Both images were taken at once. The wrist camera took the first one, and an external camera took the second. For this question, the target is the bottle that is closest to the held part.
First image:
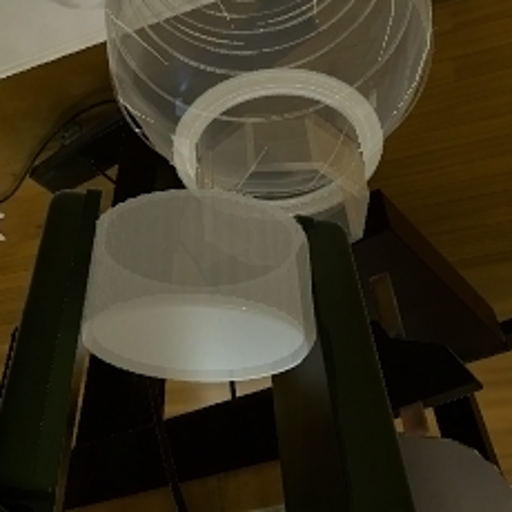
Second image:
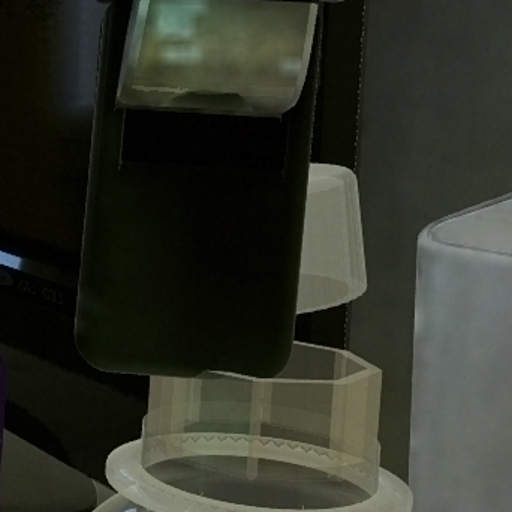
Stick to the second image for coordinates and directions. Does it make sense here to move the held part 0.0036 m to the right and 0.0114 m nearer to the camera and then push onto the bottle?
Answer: No. Tilt the held part's tail end 8° to the right and 2° further from the camera, pivoting on its leading end. Then make that move, and push it straight on.
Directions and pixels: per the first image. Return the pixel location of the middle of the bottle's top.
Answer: (283,218)
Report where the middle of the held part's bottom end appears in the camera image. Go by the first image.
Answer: (197,246)
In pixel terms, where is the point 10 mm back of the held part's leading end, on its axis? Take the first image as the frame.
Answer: (196,319)
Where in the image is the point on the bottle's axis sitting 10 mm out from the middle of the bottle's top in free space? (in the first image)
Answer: (291,281)
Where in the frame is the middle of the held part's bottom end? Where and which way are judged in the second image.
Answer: (236,293)
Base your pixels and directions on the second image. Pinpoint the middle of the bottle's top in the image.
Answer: (265,357)
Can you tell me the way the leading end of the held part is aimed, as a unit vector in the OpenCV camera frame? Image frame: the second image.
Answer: [0.08, 1.00, 0.05]
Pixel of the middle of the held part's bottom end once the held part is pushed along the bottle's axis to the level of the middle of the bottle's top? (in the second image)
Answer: (233,333)
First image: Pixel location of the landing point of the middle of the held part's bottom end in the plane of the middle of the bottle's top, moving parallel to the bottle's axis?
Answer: (197,219)
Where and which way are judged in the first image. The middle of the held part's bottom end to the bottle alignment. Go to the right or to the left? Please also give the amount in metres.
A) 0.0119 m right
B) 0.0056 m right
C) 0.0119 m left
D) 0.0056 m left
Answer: A
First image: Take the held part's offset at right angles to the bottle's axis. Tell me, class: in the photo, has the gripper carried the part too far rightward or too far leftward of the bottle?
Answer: It has carried it too far leftward.
